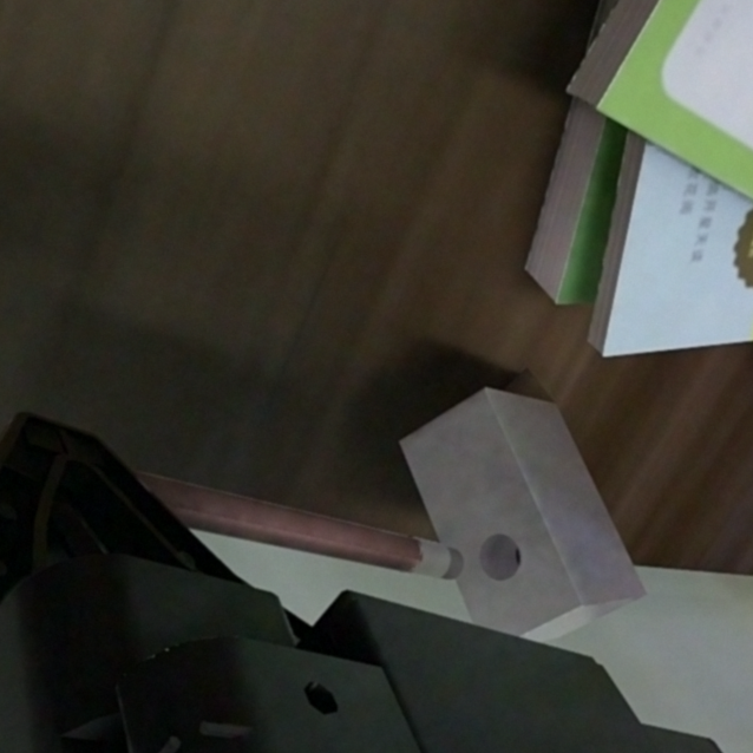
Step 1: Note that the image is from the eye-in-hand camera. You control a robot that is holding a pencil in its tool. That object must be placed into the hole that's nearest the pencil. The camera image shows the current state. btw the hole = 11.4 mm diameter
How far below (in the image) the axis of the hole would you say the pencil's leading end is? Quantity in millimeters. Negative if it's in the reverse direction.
+1
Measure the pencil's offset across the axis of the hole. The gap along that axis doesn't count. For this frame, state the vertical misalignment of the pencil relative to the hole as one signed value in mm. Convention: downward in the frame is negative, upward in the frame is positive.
-1 mm
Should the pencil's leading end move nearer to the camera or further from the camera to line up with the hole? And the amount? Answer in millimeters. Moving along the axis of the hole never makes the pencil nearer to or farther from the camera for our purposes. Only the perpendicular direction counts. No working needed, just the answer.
further, 5 mm
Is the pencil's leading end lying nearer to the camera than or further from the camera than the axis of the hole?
nearer
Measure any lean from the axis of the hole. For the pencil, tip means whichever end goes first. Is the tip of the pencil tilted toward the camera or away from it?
toward
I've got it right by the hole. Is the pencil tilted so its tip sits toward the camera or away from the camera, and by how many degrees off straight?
Tip toward the camera, 8°
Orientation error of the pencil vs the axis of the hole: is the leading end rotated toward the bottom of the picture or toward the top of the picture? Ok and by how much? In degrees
down, 10°
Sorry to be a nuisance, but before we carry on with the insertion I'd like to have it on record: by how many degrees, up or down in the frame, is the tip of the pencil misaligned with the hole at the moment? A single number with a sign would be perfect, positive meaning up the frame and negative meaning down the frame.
-10°
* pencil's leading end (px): (453, 564)
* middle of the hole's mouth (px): (499, 557)
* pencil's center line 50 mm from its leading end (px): (284, 527)
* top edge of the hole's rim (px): (497, 533)
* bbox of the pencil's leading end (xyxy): [441, 548, 466, 580]
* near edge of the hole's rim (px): (520, 555)
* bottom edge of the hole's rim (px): (501, 580)
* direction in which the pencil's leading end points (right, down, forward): [0.64, 0.29, 0.71]
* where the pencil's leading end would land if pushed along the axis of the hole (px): (518, 559)
